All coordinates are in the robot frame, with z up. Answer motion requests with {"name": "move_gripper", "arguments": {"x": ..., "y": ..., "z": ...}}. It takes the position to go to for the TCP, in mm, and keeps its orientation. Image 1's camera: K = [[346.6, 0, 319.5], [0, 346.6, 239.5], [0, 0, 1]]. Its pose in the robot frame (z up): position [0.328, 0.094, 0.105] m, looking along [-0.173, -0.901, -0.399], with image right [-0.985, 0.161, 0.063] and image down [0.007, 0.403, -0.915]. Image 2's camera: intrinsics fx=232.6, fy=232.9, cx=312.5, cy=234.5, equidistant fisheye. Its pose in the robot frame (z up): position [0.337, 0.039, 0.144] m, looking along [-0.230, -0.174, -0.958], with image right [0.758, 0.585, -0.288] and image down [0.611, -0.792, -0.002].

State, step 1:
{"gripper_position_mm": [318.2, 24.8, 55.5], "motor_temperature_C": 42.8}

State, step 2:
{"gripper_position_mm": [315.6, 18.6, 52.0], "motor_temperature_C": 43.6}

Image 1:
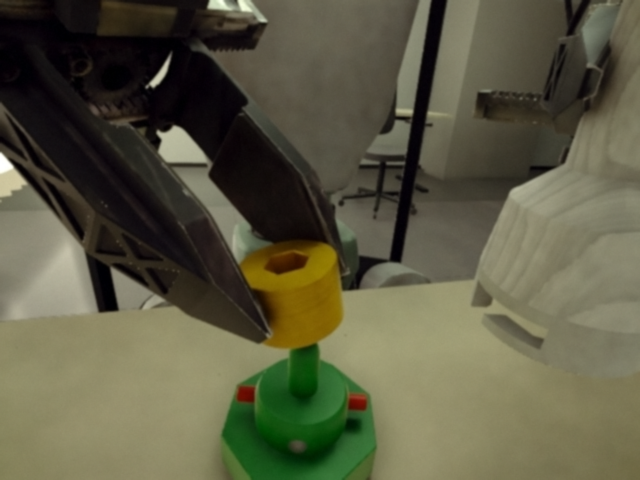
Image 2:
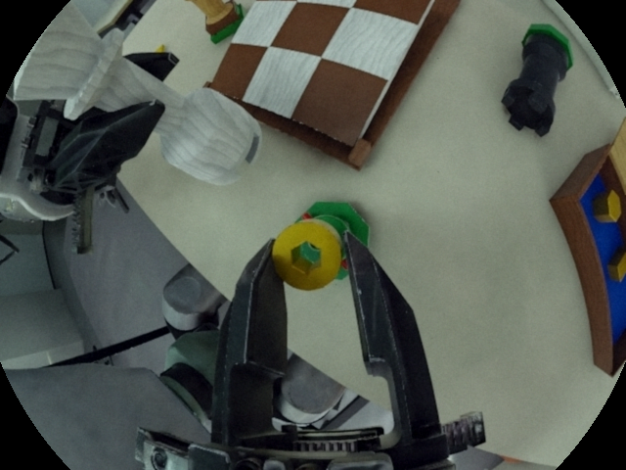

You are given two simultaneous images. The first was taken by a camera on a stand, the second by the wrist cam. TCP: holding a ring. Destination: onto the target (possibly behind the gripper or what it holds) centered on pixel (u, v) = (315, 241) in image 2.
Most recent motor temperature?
43.6 C
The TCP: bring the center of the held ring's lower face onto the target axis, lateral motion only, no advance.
{"name": "move_gripper", "arguments": {"x": 313.2, "y": 20.4, "z": 52.0}}
